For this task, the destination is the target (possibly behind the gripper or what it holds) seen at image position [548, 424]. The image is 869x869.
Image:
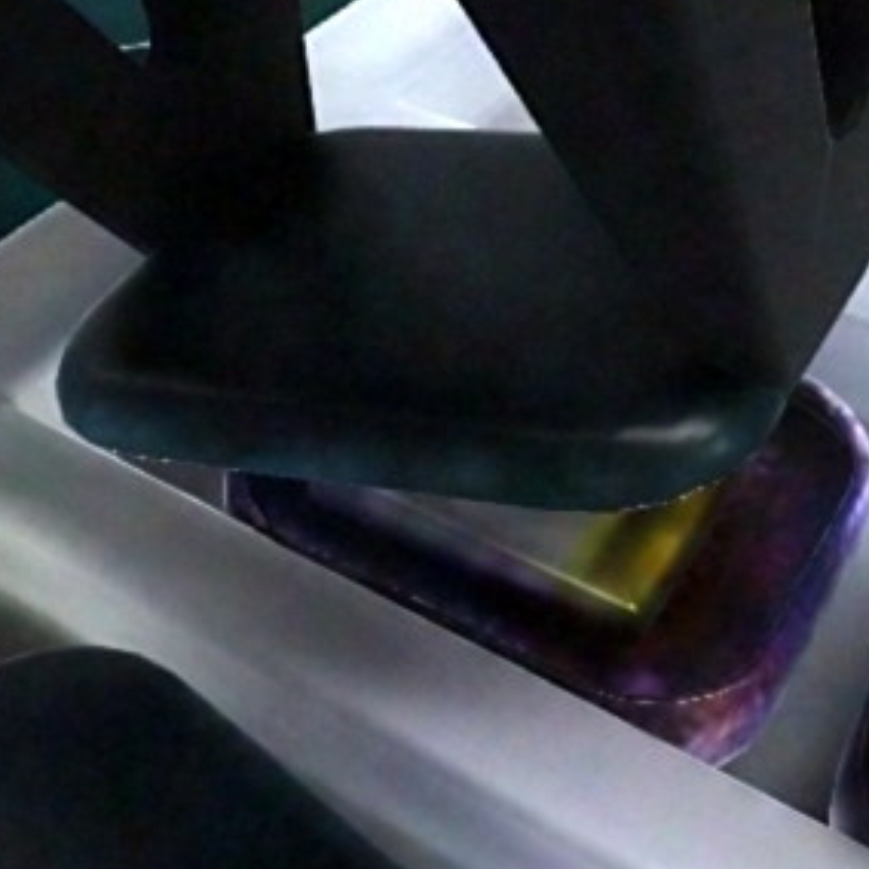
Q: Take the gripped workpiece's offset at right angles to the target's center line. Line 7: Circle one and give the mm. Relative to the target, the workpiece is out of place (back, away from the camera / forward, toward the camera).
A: Forward, toward the camera, 5.6 mm

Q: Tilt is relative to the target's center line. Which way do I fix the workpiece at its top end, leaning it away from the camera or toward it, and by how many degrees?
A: Toward the camera, 7°

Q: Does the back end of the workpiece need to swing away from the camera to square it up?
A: No

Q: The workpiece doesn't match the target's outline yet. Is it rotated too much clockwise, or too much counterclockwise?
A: It's rotated too much counterclockwise.

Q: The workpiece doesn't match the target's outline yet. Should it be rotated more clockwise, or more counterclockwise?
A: It should be rotated more clockwise.

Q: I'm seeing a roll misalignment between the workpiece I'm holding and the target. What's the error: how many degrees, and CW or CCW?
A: 12° CCW

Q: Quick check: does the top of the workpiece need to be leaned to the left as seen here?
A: No.

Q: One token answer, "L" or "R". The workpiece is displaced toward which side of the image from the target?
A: L

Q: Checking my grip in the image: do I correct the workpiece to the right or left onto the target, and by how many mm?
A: Right, 6.5 mm

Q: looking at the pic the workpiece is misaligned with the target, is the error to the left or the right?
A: to the left

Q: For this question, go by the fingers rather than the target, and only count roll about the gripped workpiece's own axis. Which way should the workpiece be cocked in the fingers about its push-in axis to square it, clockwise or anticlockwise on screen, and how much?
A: clockwise, 15°
